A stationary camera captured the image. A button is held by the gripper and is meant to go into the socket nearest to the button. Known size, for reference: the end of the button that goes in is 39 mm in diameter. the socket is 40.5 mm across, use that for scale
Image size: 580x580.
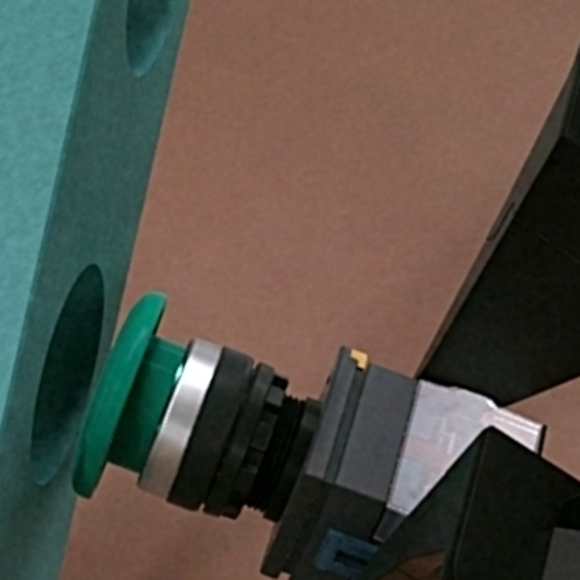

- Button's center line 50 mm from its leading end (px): (358, 485)
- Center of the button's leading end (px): (96, 387)
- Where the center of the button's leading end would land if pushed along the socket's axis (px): (69, 380)

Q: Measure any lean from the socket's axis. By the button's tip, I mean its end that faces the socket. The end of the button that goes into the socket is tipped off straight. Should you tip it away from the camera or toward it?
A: away
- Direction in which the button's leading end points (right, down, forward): [-0.94, -0.35, 0.01]
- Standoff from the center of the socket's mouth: 0.005 m

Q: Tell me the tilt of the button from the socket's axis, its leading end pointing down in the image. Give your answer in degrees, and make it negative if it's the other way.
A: -7

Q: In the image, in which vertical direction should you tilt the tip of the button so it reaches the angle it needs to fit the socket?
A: Down
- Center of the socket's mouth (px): (68, 374)
